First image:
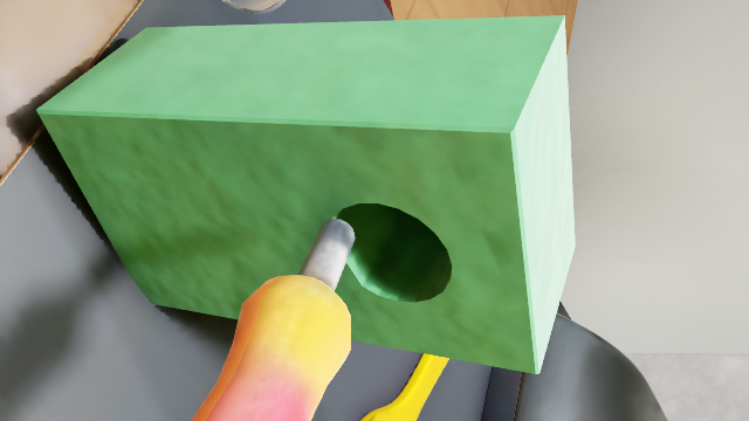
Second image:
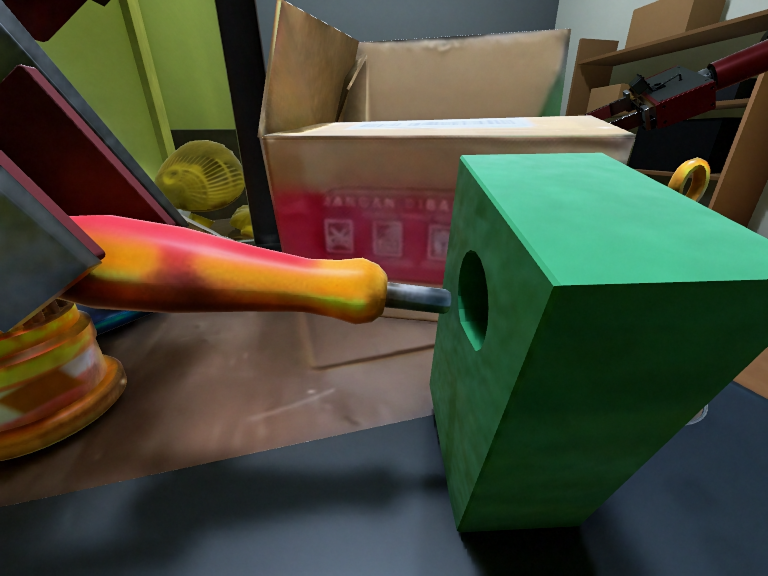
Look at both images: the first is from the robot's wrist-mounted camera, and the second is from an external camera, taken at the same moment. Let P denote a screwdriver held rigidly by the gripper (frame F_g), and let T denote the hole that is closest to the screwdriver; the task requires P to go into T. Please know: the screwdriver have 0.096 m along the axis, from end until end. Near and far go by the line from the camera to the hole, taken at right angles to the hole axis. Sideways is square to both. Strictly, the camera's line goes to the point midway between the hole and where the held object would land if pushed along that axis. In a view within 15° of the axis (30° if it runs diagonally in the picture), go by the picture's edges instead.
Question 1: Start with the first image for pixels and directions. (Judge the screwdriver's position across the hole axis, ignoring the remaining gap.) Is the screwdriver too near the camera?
Yes

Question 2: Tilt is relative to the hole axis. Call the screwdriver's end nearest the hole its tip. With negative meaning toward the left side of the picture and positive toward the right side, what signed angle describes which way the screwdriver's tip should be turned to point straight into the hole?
+6°

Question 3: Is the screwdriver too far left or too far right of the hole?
left

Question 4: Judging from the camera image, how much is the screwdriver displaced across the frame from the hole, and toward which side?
9.1 mm toward the left

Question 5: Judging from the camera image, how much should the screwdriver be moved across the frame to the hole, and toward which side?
9.1 mm toward the right

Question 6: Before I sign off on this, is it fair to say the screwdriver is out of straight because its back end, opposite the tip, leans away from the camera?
No

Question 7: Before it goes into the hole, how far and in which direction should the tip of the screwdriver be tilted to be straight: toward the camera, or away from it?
7° toward the camera

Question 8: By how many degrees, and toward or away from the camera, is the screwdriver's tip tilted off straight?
7 degrees, away from the camera.
